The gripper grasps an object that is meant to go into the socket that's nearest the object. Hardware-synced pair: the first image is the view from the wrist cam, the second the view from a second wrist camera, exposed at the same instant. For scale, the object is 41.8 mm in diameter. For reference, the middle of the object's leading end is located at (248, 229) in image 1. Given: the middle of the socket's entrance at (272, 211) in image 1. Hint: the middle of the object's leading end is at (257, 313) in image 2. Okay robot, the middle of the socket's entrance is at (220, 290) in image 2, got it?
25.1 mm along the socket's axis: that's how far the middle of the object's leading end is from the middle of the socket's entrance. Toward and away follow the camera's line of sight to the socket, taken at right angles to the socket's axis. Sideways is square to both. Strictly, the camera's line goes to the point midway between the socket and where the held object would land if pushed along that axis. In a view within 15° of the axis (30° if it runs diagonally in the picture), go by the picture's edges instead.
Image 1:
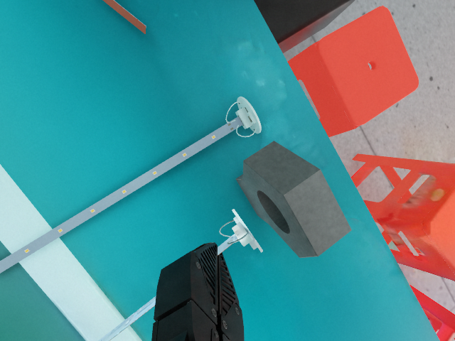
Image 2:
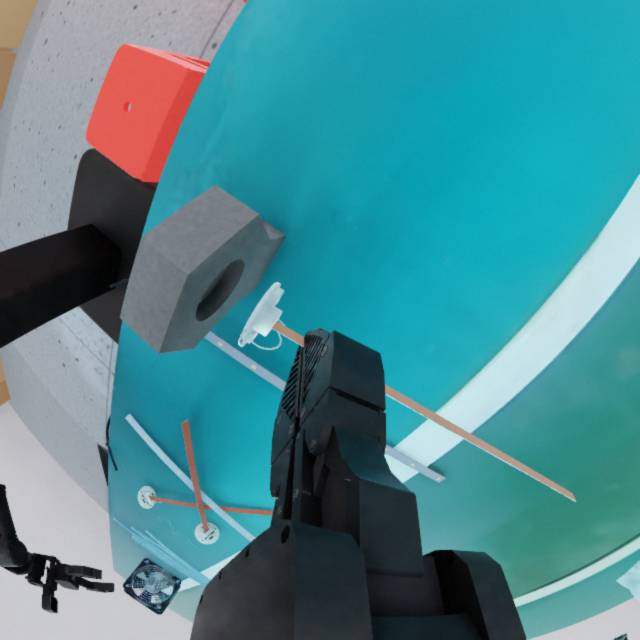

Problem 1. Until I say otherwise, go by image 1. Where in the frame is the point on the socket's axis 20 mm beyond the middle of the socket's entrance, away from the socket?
(253, 225)

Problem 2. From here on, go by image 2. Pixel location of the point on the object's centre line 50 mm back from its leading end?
(333, 359)

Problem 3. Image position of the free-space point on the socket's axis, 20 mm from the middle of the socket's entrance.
(247, 311)

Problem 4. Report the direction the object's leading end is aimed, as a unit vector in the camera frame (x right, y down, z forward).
[-0.85, -0.52, -0.04]

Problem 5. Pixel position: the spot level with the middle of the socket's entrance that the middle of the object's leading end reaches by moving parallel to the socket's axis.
(224, 287)

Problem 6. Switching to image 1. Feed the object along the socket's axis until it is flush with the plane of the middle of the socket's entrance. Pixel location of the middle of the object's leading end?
(271, 212)

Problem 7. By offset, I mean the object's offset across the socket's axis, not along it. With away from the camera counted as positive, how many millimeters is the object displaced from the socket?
2.9 mm

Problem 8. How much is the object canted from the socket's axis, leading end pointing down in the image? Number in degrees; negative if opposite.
-1

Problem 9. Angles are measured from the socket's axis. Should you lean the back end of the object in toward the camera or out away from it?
toward

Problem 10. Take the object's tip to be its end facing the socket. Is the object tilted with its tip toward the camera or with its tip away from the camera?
It's tilted 6° with its tip toward the camera.
